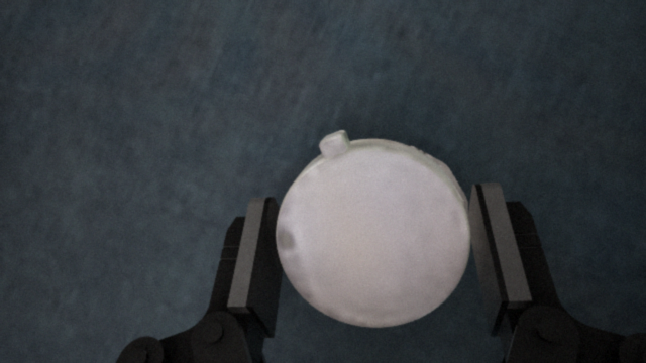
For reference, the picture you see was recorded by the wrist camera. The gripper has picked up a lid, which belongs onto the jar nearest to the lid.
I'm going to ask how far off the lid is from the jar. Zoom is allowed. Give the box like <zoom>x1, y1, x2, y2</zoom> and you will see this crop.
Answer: <zoom>240, 50, 550, 360</zoom>
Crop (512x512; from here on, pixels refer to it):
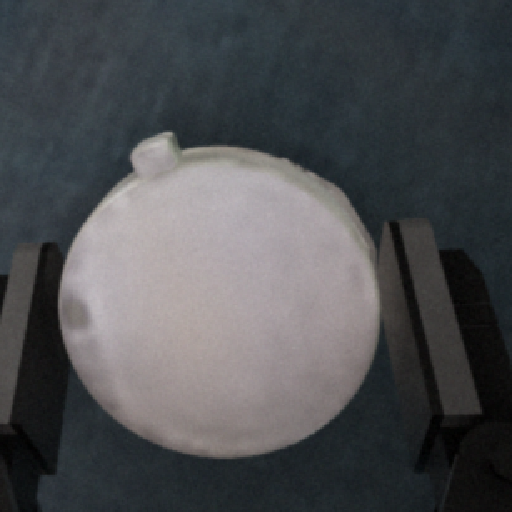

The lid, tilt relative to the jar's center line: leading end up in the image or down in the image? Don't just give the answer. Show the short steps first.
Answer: Leading end at (217, 289)
10 mm back along its center line: (215, 311)
If it were straight, that would be at (215, 299)
The difference has a component of 12.6 px down in the image
At about 5.93 px/mm, that's 12.6 / 5.93 = 2.1 mm
Its back end leans asin(2.1 / 10) = 12° that way, so its leading end points up in the image
Final answer: Up

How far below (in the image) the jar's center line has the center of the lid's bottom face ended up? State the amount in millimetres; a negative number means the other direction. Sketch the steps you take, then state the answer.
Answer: Leading end at (217, 289), jar at (248, 279)
Gap along the axis ≈ 17.3 mm
Pushed straight on, it lands at (220, 276)
Its miss has a component of 2.7 px up in the image
Scale that way ≈ 4.87 px/mm
Offset = 2.7 / 4.87 = 0.6 mm
Final answer: -0.6
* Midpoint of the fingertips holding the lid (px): (217, 267)
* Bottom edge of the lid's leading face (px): (217, 419)
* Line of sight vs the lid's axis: 22°
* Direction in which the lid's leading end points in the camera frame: [0.15, -0.27, 0.95]
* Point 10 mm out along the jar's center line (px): (248, 287)
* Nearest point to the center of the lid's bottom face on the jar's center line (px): (249, 293)
